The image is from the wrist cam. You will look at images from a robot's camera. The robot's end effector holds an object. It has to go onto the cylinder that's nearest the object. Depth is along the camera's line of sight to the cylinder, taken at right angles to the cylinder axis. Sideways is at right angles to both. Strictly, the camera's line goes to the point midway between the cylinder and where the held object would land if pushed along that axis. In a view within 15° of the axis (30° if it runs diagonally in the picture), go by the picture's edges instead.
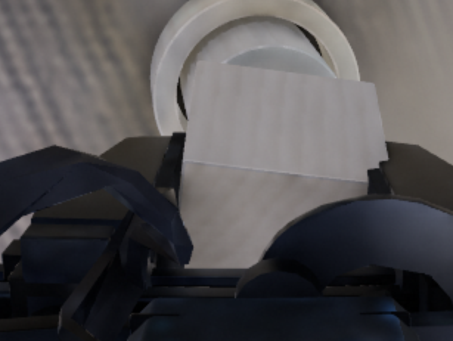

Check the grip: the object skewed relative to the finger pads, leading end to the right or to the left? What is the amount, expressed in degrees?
0 deg
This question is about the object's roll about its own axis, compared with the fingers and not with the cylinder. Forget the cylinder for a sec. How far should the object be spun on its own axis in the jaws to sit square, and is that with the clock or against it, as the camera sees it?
9 degrees against the clock
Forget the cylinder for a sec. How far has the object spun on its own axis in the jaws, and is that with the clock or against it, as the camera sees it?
9 degrees with the clock
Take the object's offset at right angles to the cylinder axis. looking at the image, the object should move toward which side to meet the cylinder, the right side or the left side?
the right side
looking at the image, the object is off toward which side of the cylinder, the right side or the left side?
the left side
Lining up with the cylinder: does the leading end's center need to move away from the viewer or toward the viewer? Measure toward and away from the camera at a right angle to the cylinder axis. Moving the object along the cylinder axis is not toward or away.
away
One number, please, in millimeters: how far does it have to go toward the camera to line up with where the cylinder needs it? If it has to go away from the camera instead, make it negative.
-1 mm
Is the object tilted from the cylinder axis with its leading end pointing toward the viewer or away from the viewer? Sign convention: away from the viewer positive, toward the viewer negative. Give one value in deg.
-8
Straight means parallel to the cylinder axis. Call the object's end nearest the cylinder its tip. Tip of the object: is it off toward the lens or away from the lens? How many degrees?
Toward the lens, 8°
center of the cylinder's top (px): (271, 122)
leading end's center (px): (273, 146)
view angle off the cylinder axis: 21 deg
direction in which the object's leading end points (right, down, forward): [-0.10, -0.42, 0.90]
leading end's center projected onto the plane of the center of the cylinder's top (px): (262, 121)
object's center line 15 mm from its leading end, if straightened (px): (289, 179)
